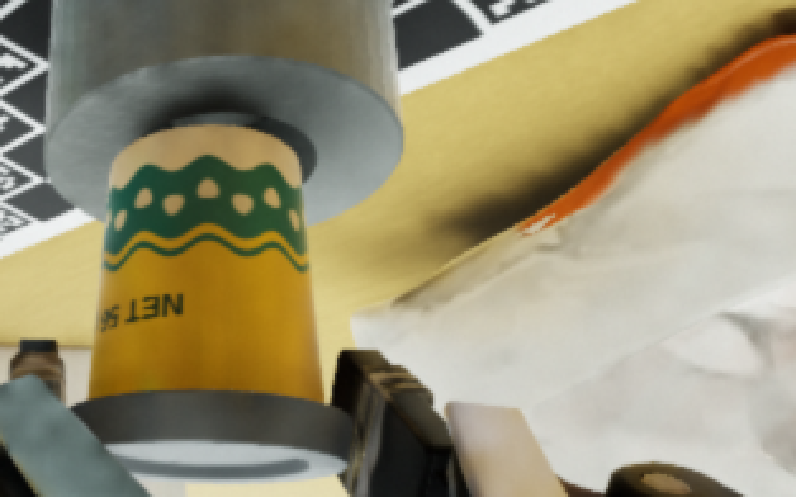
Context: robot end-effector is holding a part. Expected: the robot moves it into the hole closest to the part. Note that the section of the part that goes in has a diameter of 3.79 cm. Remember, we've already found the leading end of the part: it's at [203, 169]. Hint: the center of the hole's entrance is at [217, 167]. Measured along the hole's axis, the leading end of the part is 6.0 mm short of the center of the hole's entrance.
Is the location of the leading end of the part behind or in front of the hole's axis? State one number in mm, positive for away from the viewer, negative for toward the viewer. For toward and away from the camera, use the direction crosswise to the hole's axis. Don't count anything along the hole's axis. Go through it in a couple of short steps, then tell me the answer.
Leading end at [203, 169], hole at [217, 167]
Gap along the axis ≈ 6.0 mm
Pushed straight in, it lands at [203, 142]
Its miss has a component of 25.2 px toward the viewer
Scale that way ≈ 2.65 px/mm
Offset = 25.2 / 2.65 = 9.5 mm
Answer: -9.5
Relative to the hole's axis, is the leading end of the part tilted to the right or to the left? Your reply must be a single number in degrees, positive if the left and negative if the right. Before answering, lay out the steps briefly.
Leading end at [203, 169]
50 mm back along its center line: [203, 428]
If it were straight, that would be at [205, 424]
The difference has a component of 1.9 px to the left
At about 5.85 px/mm, that's 1.9 / 5.85 = 0.3 mm
Its tail end leans asin(0.3 / 50) = 0° that way
Answer: 0
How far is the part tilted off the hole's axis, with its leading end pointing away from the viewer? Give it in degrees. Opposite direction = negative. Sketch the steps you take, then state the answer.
If it were straight, the part would be seen about 60° from end-on
It's seen about 63° from end-on
Its tail end leans 63 - 60 = 3° away from the viewer, so its leading end points toward the viewer
Answer: -3
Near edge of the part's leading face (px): [202, 122]
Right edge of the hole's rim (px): [316, 163]
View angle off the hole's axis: 60°
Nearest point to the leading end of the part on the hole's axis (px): [217, 193]
